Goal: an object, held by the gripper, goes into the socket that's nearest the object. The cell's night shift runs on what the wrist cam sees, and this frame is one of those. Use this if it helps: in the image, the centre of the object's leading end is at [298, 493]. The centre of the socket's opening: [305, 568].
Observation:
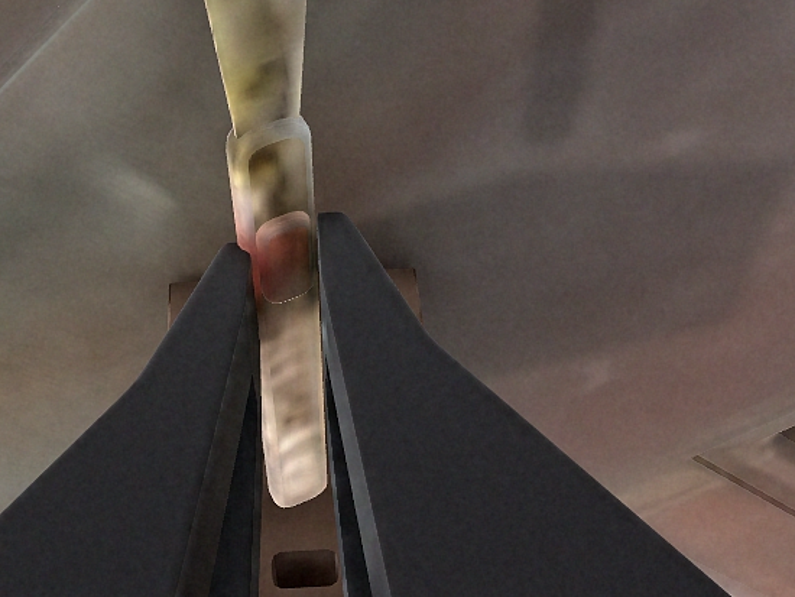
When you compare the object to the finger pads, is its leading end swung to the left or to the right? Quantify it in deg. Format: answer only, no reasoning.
0.2° right

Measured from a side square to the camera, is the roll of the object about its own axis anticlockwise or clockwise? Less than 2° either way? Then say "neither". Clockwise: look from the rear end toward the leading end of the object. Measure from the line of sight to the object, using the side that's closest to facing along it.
anticlockwise

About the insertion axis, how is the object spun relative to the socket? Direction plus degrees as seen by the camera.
CCW 20.9°

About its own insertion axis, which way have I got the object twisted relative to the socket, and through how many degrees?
Counterclockwise, through 20.9 degrees.

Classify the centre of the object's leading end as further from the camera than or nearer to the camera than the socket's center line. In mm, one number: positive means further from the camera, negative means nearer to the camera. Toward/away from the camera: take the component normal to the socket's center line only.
5.5

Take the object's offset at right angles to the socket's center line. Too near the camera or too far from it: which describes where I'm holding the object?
Too far from it.

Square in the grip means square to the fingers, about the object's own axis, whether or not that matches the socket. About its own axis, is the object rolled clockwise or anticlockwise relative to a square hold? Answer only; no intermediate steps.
anticlockwise

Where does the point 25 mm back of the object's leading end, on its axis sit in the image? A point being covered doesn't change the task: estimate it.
[290, 401]

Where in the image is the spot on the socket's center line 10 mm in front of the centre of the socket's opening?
[302, 539]

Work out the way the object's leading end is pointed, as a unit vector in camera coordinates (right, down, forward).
[0.06, 0.67, 0.74]

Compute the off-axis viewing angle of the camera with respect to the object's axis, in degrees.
27.3

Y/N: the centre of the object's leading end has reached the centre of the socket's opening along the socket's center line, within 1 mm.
no

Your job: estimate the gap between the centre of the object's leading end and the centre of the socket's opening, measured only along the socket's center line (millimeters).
13.1

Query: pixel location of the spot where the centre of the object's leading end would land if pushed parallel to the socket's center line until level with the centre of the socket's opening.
[302, 534]

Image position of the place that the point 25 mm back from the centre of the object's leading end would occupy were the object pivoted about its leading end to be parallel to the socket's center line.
[290, 401]

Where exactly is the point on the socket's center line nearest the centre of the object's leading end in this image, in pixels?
[301, 529]

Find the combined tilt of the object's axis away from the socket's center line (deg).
0.1
